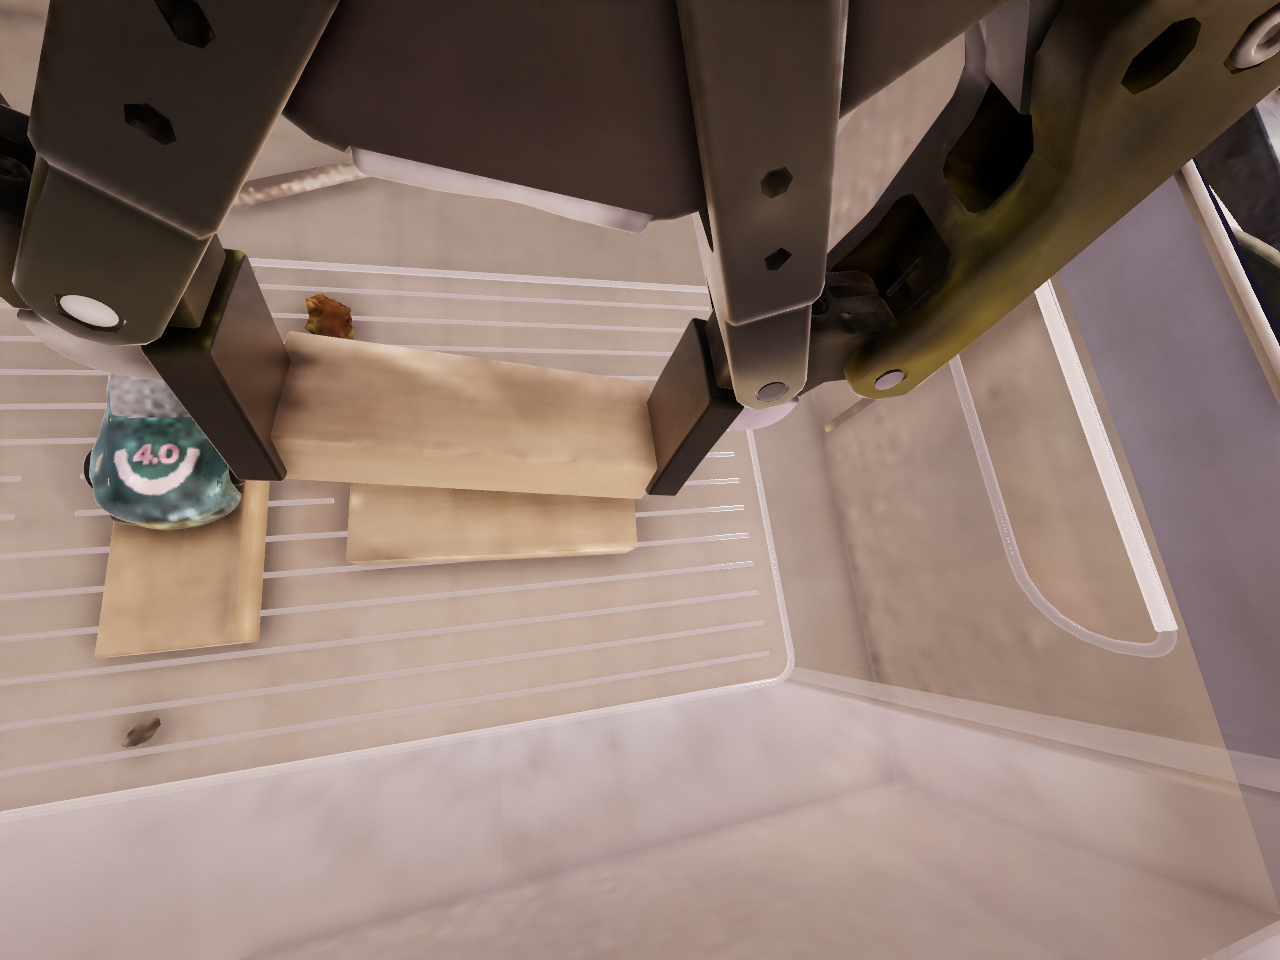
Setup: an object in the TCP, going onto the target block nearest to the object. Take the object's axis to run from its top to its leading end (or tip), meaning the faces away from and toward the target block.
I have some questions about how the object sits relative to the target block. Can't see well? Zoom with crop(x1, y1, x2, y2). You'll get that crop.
crop(160, 180, 760, 780)
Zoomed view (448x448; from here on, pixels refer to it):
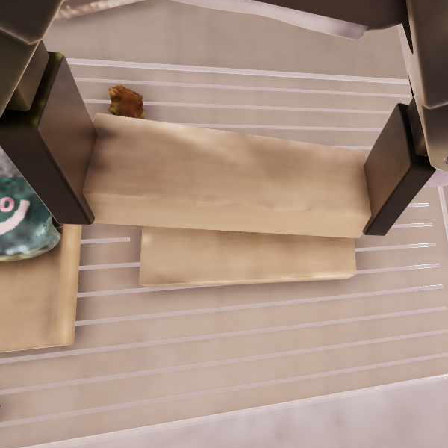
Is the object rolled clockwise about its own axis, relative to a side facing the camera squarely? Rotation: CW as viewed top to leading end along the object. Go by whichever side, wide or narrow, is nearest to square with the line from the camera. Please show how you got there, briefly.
Across its leading end, its midline runs from [97, 183] to [355, 206]
Square to the camera, that would run from [99, 175] to [355, 214]
So it's rolled about 5° anticlockwise
Answer: No
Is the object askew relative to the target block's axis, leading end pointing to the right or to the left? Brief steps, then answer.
Leading end at [240, 196]
10 mm back along its center line: [243, 177]
If it were straight, that would be at [238, 185]
The difference has a component of 3.5 px to the right
At about 3.67 px/mm, that's 3.5 / 3.67 = 1.0 mm
Its top leans asin(1.0 / 10) = 6° that way, so its leading end points to the left
Answer: Left
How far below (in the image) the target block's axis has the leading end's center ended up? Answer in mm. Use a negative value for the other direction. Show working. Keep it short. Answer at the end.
Leading end at [240, 196], target block at [255, 245]
Gap along the axis ≈ 25.1 mm
Pushed straight on, it lands at [243, 218]
Its miss has a component of 26.8 px toward the top of the picture
Scale that way ≈ 2.64 px/mm
Offset = 26.8 / 2.64 = 10.2 mm
Answer: -10.2
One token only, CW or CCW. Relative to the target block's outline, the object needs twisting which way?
CCW
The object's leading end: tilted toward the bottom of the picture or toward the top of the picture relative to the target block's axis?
Down
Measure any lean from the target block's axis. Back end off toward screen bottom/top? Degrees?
Toward screen top, 16°
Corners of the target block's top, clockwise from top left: [143, 212], [352, 212], [356, 276], [138, 286]
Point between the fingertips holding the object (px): [240, 215]
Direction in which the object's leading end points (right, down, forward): [-0.33, 0.50, 0.80]
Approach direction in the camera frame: [-0.25, 0.26, 0.93]
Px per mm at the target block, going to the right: 2.8
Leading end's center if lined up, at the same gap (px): [254, 229]
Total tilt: 17°
